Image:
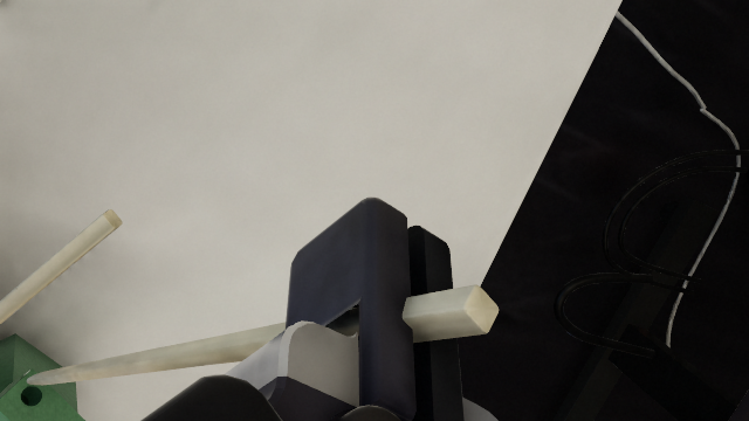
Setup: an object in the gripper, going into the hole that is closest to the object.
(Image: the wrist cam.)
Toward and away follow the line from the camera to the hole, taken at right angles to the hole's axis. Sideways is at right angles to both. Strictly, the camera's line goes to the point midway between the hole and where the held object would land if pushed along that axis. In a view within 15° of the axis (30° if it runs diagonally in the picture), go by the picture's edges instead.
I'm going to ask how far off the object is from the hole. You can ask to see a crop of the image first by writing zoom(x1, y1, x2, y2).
zoom(0, 301, 120, 421)
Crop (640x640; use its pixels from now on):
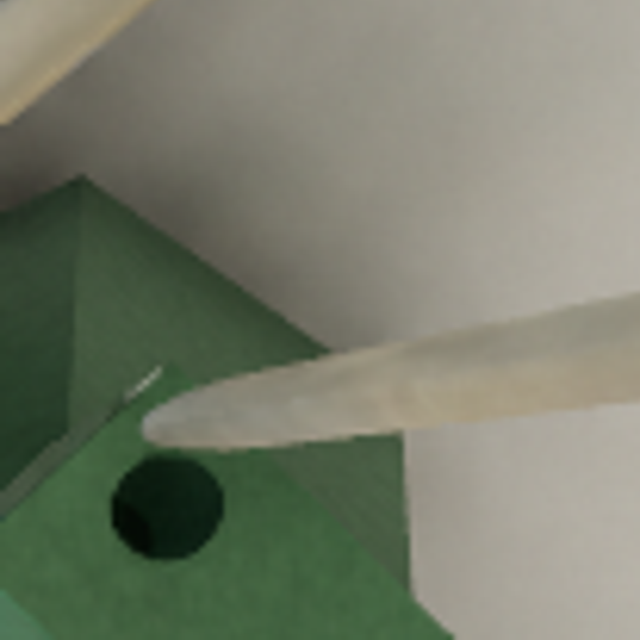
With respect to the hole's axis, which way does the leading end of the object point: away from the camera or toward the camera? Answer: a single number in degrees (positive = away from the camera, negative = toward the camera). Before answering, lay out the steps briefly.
Leading end at x=157, y=426
50 mm back along its center line: x=390, y=388
If it were straight, that would be at x=391, y=280
The difference has a component of 54.9 px toward the camera
At about 18.42 px/mm, that's 54.9 / 18.42 = 3.0 mm
Its rear end leans asin(3.0 / 50) = 3° that way, so its leading end points away from the camera
Answer: 3
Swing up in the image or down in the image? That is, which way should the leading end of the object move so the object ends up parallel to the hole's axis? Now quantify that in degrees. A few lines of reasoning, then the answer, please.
Leading end at x=157, y=426
50 mm back along its center line: x=390, y=388
If it were straight, that would be at x=391, y=280
The difference has a component of 92.3 px down in the image
At about 17.87 px/mm, that's 92.3 / 17.87 = 5.2 mm
Its rear end leans asin(5.2 / 50) = 6° that way, so its leading end points up in the image
Answer: down, 6°
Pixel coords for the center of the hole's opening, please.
x=167, y=507
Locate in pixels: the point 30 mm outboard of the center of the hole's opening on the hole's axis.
x=301, y=432
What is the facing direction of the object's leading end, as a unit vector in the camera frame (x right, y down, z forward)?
[-0.60, 0.21, 0.77]
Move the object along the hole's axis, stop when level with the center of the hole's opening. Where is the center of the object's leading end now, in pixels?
x=157, y=426
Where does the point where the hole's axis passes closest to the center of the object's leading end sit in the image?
x=168, y=506
